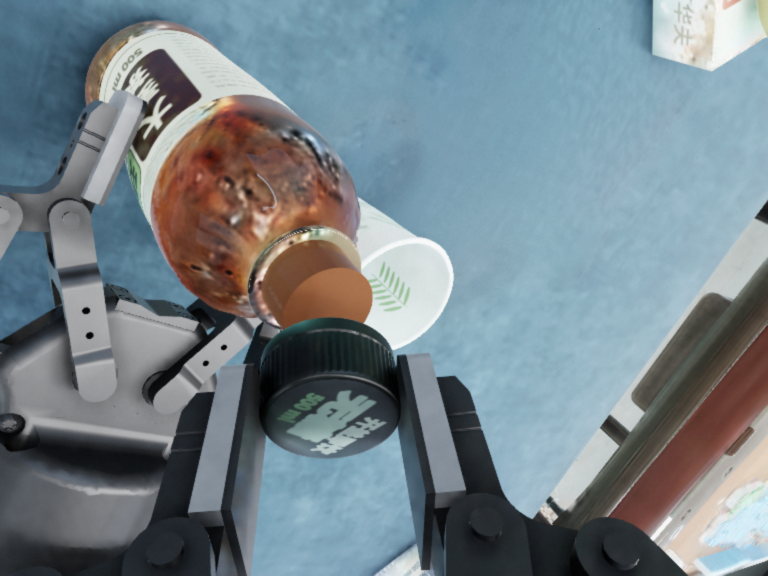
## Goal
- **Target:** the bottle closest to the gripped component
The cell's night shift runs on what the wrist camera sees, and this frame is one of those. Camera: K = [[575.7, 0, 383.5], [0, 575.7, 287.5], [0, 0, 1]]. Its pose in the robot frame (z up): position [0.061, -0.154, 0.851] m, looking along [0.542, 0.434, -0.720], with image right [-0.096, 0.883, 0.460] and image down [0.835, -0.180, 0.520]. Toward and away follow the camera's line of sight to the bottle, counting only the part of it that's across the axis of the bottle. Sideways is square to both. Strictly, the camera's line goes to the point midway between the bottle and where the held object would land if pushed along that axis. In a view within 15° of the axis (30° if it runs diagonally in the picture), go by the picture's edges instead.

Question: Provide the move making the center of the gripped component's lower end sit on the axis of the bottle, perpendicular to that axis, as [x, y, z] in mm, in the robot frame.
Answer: [-2.5, 7.1, 0.0]

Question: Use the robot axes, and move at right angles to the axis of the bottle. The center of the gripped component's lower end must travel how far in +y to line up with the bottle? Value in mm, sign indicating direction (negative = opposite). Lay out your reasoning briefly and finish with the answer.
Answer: Move right ≈ 7.4 mm, along [-0.47, 0.88, 0.00]
Move away from the camera ≈ 1.1 mm, along [0.88, 0.47, 0.00]
y: 7.4 × 0.88 + 1.1 × 0.47 = 7.0 mm
Answer: 7.0

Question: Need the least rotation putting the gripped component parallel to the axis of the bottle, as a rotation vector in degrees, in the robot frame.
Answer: [-21, -8, 0]

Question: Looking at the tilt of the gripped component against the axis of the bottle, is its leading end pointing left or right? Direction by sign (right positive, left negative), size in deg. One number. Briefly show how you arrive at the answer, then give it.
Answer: Leading end at (328, 364)
10 mm back along its center line: (329, 398)
If it were straight, that would be at (346, 392)
The difference has a component of 17.7 px left
At about 4.61 px/mm, that's 17.7 / 4.61 = 3.8 mm
Its back end leans asin(3.8 / 10) = 22° that way, so its leading end points right
Answer: 22

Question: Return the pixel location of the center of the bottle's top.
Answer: (329, 310)

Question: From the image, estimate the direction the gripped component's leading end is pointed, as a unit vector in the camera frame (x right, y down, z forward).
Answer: [-0.09, -0.66, 0.75]

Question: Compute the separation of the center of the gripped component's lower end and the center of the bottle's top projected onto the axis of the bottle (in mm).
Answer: 16.5 mm

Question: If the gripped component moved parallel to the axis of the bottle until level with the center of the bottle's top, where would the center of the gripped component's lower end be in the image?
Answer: (302, 324)
